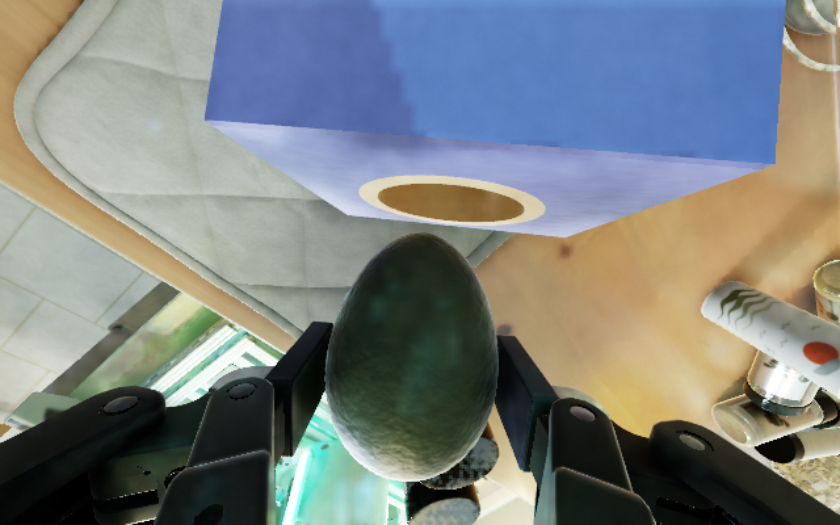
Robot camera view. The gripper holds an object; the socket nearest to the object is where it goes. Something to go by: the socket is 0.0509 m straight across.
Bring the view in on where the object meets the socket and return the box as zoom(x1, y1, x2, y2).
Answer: zoom(170, 65, 630, 525)
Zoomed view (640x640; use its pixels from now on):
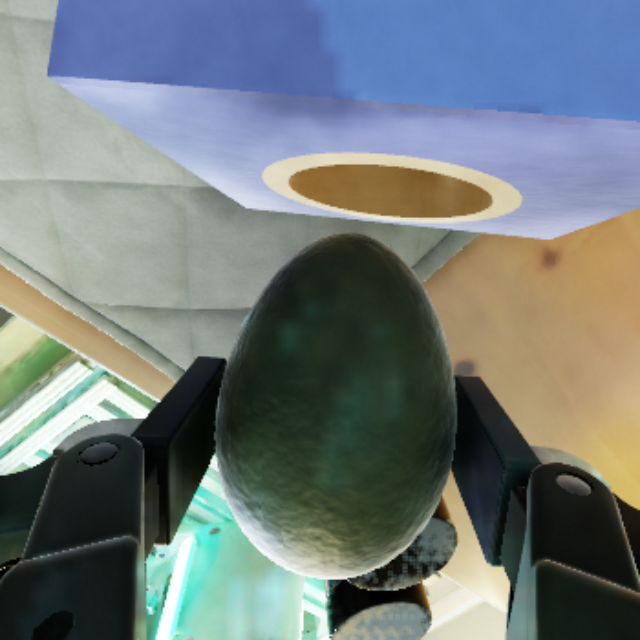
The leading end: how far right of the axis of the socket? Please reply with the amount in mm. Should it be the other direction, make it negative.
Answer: -7.5
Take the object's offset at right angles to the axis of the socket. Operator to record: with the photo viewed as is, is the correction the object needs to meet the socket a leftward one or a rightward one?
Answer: Rightward
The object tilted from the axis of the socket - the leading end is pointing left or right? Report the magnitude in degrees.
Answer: 1.2 deg left
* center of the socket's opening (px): (388, 197)
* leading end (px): (354, 232)
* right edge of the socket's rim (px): (488, 208)
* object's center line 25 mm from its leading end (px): (345, 328)
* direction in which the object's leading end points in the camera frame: [0.10, -0.99, 0.04]
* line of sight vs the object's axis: 82.2 deg
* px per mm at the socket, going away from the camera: 0.9
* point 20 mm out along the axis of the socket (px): (379, 274)
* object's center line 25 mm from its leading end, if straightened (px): (343, 328)
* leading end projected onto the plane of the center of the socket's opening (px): (359, 195)
